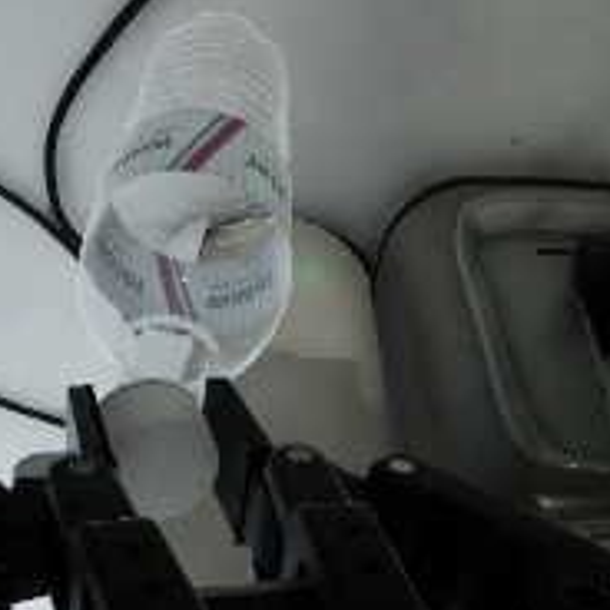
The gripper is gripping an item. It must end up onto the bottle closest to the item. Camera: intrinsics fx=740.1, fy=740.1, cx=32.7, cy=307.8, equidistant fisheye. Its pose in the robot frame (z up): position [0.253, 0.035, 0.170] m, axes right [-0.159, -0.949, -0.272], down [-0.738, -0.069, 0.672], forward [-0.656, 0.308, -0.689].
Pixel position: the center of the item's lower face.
(145, 428)

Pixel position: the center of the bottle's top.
(155, 406)

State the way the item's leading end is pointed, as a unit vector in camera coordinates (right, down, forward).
[-0.04, -0.40, 0.91]

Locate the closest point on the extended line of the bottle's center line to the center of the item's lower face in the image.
(149, 436)

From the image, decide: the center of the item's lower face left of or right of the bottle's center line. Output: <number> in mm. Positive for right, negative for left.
-1.2

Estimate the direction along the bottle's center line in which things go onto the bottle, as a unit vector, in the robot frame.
[0.00, 0.00, -1.00]

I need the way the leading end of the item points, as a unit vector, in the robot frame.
[-0.30, 0.35, -0.89]

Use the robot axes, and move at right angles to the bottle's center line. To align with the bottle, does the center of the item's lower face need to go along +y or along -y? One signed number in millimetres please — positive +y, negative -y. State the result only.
-0.7

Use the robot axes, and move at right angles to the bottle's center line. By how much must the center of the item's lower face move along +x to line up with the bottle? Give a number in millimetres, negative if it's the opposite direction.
-2.9

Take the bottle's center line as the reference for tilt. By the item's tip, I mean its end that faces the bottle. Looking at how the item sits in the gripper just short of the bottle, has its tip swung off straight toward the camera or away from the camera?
Its tip has swung 22° away from the camera.

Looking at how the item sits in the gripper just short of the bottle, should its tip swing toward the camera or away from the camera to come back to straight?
Its tip should swing 22° toward the camera.

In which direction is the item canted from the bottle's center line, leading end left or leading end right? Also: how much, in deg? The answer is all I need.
left, 17 deg

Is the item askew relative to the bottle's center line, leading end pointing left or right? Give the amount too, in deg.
left, 17 deg

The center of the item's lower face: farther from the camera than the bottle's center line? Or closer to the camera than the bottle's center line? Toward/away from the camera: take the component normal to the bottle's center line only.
closer

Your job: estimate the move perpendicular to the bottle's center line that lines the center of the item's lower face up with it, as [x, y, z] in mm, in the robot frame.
[-2.9, -0.7, 0.0]

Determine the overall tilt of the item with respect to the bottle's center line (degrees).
27 deg
